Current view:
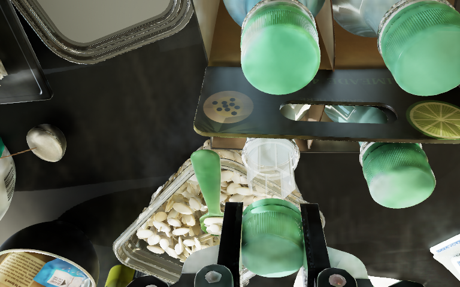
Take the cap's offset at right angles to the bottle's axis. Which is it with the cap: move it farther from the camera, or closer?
Move it closer to the camera, 7.1 mm.
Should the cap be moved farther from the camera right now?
No
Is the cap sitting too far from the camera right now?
Yes
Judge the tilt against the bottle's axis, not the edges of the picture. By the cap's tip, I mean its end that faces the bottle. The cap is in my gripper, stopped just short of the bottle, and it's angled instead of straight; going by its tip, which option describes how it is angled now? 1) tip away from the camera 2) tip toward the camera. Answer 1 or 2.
1
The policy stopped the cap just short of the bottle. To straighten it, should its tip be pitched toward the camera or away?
Its tip should be pitched toward the camera.
